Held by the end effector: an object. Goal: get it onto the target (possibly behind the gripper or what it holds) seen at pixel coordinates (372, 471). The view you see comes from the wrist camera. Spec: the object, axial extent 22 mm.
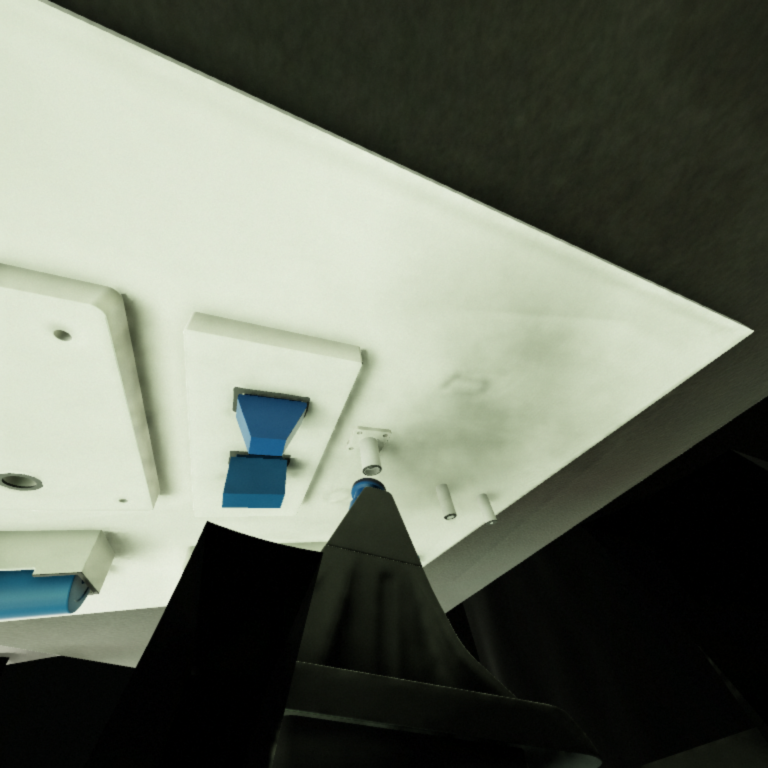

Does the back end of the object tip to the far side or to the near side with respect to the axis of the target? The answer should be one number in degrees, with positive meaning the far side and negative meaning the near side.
-19
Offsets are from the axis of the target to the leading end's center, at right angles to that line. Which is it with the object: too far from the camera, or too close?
Too far from the camera, 2.6 mm.
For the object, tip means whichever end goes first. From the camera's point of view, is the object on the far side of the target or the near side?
The far side
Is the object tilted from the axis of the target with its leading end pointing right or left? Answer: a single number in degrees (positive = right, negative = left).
13
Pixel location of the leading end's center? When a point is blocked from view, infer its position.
(369, 489)
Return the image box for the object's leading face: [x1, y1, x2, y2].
[352, 476, 386, 501]
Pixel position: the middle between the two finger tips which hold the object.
(369, 502)
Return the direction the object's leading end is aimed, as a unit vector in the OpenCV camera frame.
[0.08, -0.46, 0.88]
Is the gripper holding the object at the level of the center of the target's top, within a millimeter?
no
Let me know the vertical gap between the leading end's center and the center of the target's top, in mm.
6.7 mm
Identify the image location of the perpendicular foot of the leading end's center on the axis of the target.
(374, 485)
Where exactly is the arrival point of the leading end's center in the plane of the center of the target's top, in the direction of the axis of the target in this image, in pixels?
(367, 475)
